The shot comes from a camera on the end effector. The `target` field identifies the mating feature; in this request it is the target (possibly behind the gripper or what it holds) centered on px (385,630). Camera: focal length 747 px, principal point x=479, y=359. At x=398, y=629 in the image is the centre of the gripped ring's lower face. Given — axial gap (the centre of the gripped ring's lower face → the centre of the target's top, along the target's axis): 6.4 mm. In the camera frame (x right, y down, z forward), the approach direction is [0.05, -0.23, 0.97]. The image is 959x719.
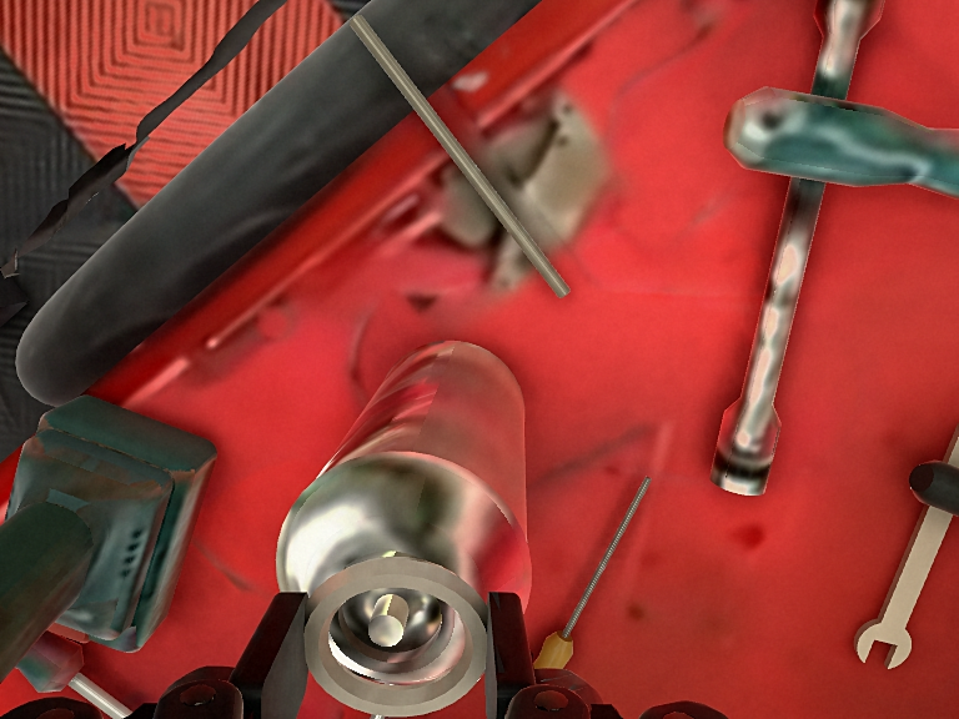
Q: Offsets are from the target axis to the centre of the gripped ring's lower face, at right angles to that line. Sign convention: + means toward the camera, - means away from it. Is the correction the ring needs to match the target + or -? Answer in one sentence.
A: The correction is -.

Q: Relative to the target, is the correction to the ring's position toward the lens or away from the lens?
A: Away from the lens

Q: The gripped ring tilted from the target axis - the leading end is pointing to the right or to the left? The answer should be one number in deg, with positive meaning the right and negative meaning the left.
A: -6.4

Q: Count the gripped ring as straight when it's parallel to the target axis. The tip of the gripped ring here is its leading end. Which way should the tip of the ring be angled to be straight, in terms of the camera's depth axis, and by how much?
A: Away from the camera, 8.6°

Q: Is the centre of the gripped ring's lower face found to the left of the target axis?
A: No

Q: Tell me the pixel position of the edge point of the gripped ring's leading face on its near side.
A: x=421, y=555

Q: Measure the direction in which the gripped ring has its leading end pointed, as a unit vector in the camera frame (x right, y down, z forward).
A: [-0.02, -0.39, 0.92]

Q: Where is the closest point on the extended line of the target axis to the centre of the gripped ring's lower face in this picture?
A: x=380, y=648

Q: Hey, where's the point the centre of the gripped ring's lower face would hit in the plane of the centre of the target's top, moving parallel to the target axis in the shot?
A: x=402, y=613

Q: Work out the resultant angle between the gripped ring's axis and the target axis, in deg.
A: 10.7°

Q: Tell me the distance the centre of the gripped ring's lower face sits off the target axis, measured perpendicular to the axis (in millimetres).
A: 6.1 mm
